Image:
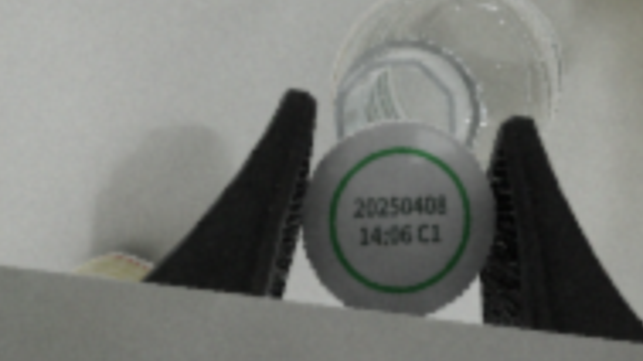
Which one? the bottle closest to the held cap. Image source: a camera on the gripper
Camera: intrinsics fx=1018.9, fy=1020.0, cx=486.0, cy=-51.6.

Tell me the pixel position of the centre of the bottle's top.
[395, 119]

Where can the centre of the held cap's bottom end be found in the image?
[396, 212]

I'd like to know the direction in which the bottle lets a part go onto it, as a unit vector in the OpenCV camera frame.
[0.09, 0.05, 0.99]

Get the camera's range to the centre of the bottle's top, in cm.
20.7 cm

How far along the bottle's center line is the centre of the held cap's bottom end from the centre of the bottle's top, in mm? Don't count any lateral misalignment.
Hard to tell from nearly end-on: roughly 24 to 46 mm. A look from the side would help.

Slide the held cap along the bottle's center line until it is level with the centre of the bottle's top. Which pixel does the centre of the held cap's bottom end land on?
[423, 181]

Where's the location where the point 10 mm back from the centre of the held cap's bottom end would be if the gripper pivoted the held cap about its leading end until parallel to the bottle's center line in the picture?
[384, 224]

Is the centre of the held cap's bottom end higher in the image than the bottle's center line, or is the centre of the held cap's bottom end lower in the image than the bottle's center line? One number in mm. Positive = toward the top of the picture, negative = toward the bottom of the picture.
-12.1

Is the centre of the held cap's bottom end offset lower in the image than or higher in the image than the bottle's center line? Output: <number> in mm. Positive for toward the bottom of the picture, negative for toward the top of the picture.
12.1

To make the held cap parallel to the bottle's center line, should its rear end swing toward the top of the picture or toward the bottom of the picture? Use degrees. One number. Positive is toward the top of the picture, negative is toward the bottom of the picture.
-7

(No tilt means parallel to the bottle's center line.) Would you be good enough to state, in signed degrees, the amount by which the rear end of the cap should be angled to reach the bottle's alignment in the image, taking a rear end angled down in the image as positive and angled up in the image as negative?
+7°

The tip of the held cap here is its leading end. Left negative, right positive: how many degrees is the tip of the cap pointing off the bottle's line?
-13°

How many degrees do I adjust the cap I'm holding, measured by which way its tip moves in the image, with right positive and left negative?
13°
